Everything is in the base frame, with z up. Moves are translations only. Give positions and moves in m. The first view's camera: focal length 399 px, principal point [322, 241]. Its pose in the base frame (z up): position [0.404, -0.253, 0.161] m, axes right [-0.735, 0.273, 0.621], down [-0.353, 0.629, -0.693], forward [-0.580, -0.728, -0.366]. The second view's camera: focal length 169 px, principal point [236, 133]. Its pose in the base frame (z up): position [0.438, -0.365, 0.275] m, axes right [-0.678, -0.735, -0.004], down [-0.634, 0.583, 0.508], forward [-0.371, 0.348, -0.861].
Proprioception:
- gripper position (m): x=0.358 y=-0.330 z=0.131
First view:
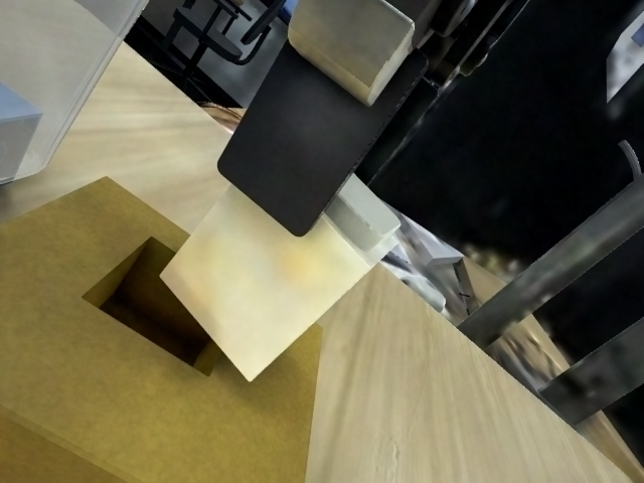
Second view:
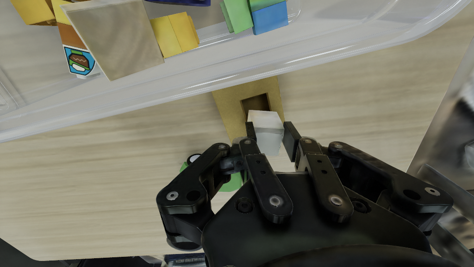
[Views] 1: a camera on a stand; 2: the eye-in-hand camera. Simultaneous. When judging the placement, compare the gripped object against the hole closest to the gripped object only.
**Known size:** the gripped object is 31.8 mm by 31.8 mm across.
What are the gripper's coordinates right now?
x=0.358 y=-0.330 z=0.131

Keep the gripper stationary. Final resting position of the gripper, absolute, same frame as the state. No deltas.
x=0.358 y=-0.330 z=0.131
